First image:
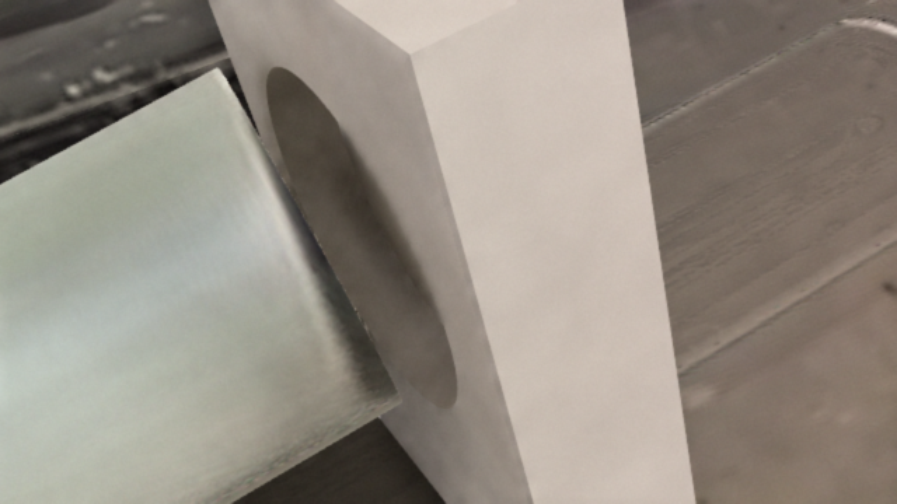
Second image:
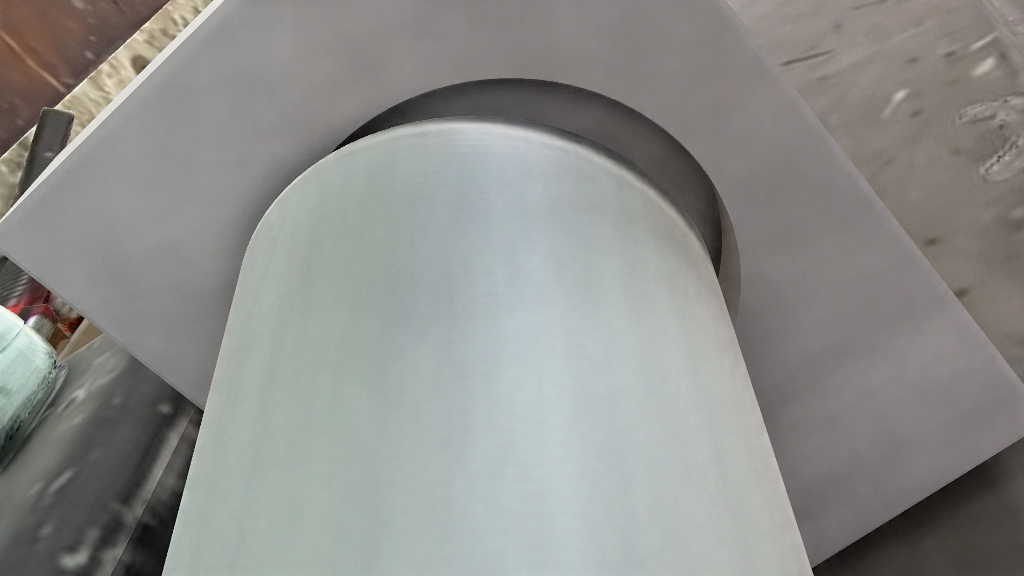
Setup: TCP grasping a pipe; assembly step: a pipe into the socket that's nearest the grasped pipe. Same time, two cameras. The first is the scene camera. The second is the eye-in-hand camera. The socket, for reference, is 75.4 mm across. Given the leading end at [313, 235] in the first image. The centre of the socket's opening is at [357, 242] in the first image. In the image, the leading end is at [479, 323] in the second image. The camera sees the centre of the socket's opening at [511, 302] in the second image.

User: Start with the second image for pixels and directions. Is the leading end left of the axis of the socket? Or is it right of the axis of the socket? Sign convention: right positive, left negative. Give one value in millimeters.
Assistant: -5
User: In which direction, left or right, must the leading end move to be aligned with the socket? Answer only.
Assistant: Right
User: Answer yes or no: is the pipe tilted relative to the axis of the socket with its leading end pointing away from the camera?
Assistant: No
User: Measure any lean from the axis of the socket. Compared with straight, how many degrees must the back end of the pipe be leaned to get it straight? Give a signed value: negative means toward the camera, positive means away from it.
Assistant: -9°
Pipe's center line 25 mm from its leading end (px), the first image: [201, 298]
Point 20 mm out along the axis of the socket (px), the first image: [267, 288]
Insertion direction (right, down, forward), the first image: [0.85, -0.46, 0.27]
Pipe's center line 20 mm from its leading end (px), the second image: [482, 413]
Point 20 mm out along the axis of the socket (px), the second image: [516, 370]
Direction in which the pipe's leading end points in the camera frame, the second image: [-0.04, -0.61, 0.79]
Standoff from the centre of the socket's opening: 7 mm
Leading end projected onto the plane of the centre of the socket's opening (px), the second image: [478, 302]
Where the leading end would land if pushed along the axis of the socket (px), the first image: [344, 219]
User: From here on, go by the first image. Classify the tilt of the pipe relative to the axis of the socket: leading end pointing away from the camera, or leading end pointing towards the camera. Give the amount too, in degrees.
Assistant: 9 degrees towards
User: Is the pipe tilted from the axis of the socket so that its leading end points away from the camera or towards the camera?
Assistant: Towards
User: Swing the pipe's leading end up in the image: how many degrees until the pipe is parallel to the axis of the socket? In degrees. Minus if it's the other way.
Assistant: -2
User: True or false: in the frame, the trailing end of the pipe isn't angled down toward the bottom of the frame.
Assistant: False
